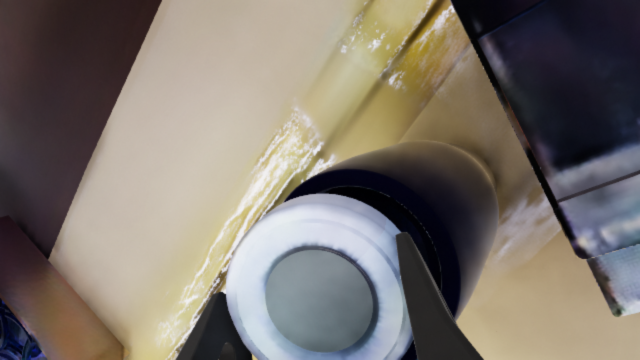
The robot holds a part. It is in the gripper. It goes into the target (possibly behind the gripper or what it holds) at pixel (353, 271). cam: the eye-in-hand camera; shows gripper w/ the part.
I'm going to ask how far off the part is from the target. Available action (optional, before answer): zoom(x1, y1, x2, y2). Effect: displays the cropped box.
zoom(190, 60, 490, 360)
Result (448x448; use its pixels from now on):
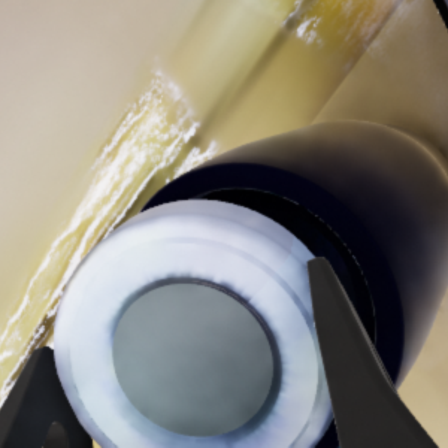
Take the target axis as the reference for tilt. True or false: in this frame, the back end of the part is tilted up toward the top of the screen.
False
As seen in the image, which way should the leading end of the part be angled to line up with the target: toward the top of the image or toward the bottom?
bottom
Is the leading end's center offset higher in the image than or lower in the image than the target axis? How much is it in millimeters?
higher, 1.1 mm
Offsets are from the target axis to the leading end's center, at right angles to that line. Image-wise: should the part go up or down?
Down
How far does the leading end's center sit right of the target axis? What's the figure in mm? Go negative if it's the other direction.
-3.0
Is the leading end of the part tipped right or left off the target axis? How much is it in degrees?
left, 14°
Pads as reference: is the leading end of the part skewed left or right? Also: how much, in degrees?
0°
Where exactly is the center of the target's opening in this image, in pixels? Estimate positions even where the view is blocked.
[243, 316]
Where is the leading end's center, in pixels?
[204, 332]
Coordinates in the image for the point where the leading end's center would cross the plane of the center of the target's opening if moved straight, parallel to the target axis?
[232, 309]
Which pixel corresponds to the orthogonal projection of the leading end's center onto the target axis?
[216, 339]
